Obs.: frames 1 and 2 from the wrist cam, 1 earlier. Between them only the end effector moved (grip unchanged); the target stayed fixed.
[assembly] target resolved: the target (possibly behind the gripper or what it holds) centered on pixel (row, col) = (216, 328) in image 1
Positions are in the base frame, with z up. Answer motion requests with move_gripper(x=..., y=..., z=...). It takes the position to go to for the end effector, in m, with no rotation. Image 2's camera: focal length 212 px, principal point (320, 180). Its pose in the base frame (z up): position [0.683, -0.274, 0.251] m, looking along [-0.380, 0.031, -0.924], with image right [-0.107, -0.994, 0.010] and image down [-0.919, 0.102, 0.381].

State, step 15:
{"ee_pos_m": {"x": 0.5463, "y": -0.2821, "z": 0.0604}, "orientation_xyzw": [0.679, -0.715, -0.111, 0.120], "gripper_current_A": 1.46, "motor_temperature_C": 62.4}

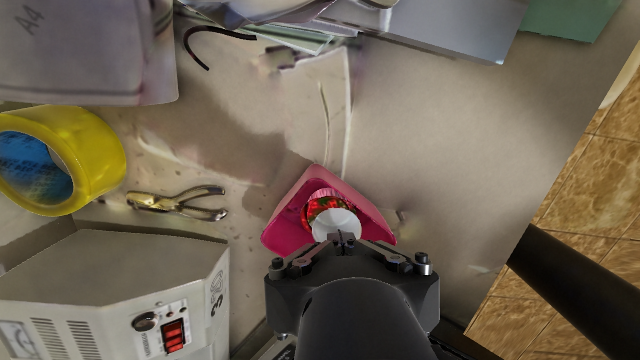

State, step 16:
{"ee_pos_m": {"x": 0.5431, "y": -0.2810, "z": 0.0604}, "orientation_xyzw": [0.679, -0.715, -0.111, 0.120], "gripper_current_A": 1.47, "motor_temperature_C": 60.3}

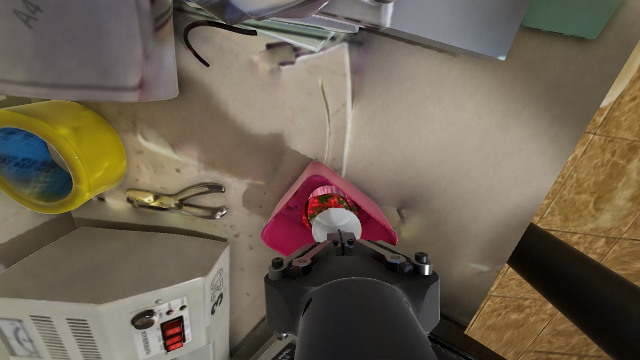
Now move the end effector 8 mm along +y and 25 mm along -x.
move_gripper(x=0.5181, y=-0.2730, z=0.0604)
